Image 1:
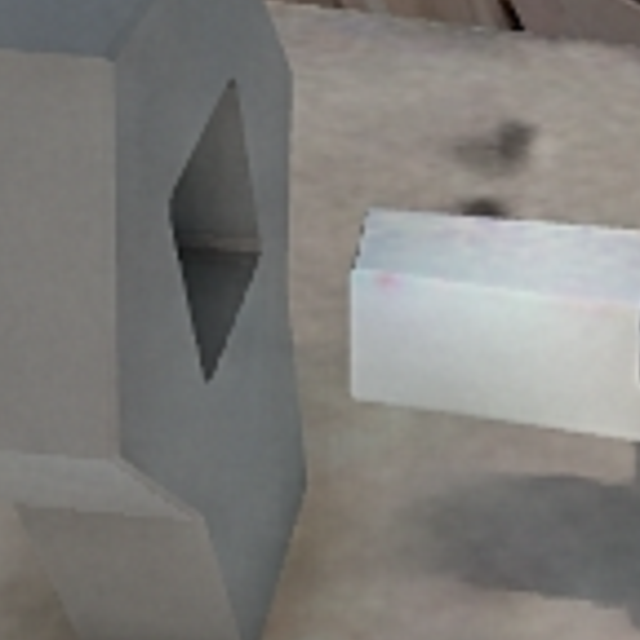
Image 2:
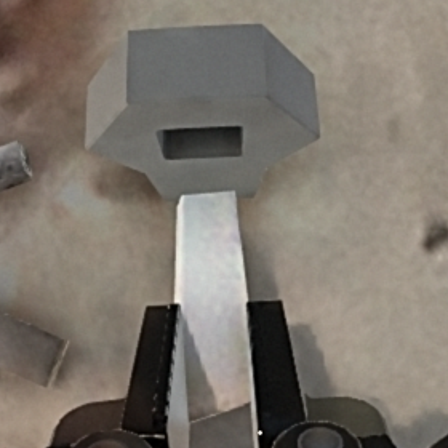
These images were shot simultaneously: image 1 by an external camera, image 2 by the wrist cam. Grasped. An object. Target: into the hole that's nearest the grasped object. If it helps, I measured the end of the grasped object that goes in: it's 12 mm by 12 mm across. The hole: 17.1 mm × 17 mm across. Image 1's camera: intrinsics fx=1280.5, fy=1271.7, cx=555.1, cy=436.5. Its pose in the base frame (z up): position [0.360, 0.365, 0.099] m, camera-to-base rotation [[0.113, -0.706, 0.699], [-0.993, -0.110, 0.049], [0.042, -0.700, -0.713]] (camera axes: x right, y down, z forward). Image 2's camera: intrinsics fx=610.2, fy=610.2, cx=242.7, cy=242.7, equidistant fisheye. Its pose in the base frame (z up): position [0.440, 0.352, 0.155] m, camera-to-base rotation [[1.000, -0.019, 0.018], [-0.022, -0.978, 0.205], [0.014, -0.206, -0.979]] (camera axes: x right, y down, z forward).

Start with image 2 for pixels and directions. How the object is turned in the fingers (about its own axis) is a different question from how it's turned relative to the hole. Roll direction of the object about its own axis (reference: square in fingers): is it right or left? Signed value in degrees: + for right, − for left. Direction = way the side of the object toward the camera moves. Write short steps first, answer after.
Across its leading end, its midline runs from [179, 197] to [230, 197]
Square in the fingers, that would run from [179, 198] to [231, 195]
So it's rolled about 11° right
Final answer: 11

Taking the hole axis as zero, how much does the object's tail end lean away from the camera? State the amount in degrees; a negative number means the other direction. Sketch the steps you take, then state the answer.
If it were straight, the object would be seen about 74° from end-on
It's seen about 76° from end-on
Its tail end leans 76 - 74 = 2° farther from the camera, so its leading end points closer to the camera
Final answer: 2

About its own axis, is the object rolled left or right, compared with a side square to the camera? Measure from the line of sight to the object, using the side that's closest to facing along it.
Right

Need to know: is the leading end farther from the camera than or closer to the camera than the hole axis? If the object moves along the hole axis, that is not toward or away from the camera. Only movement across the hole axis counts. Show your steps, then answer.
Image 2: leading end at [205, 197], hole at [202, 143]
Image 1: leading end at [352, 301], hole at [220, 231]
Let g be the gap along the axis, d the offset away from image 2's camera, and s the offset to the right in image 2
s ≈ 0.3 mm
In image 2 it looks 10.9 mm out along the axis: 0.93 g + 0.36 d = 10.9
In image 1 it looks 4.6 mm across the axis (down is positive): 0.81 d - 0.58 s = 4.6
Solving: g = 9.4 mm, d = 5.9 mm
Final answer: Farther

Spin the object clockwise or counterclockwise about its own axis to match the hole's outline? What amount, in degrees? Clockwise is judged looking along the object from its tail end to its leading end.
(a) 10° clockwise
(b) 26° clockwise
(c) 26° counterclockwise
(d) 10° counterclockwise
d

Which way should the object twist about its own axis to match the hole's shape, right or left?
Left

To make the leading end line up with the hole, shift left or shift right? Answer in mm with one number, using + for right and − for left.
-0.3

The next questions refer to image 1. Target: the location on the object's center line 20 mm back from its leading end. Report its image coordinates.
[609, 329]

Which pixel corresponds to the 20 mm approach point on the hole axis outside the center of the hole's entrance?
[487, 253]

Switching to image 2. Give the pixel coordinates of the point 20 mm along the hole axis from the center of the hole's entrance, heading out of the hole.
[205, 241]

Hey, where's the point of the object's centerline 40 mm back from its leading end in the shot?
[215, 395]

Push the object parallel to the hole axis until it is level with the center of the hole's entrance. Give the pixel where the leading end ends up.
[203, 153]

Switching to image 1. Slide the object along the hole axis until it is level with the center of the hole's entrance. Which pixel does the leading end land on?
[231, 291]
